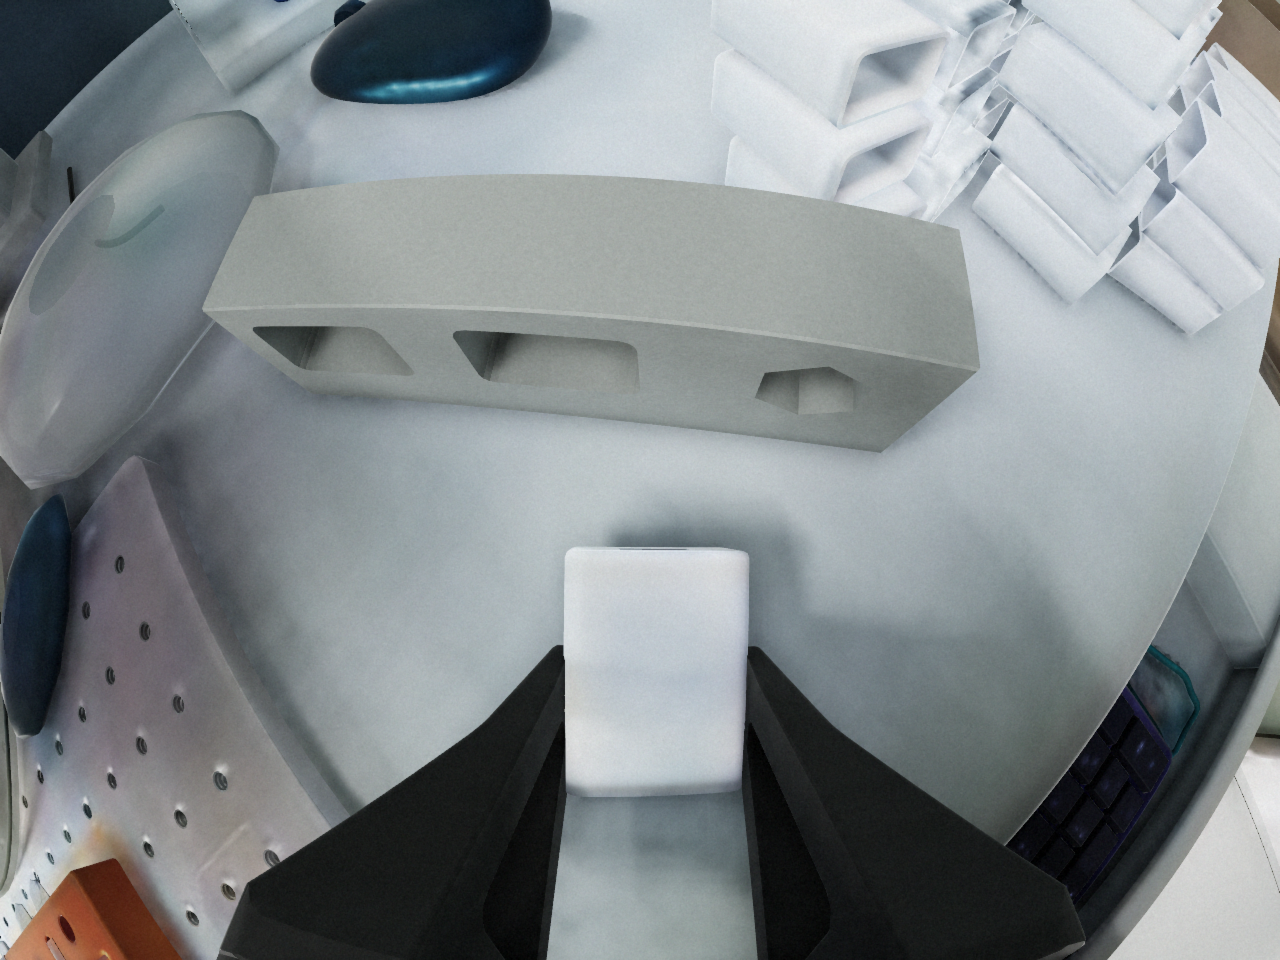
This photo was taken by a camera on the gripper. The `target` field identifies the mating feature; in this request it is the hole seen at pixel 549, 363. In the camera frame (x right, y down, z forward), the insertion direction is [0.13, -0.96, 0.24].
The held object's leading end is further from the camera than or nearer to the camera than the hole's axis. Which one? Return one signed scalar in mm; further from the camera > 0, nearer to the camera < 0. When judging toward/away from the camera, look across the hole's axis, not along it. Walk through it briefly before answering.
Leading end at [654, 549], hole at [549, 363]
Gap along the axis ≈ 32.2 mm
Pushed straight in, it lands at [673, 393]
Its miss has a component of 10.8 px further from the camera
Scale that way ≈ 1.98 px/mm
Offset = 10.8 / 1.98 = 5.5 mm
Final answer: 5.5

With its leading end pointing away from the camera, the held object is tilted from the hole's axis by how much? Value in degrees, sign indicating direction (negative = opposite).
-9

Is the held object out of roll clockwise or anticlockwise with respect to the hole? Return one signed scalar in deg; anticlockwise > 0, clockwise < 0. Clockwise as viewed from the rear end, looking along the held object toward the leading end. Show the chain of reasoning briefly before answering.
Across its leading end, its midline runs from [567, 548] to [738, 549]
Matched to the hole, that would run from [568, 547] to [740, 549]
So it's rolled about 7° clockwise
Final answer: -7

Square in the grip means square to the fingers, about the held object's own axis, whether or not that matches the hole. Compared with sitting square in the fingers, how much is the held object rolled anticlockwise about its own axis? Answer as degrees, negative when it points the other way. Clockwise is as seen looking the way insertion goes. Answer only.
-6

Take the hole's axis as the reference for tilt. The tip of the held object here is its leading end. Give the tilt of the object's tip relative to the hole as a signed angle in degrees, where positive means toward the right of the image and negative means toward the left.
-8°
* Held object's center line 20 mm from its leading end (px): [652, 651]
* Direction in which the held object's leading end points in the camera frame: [0.01, -1.00, 0.08]
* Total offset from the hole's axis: 25.9 mm
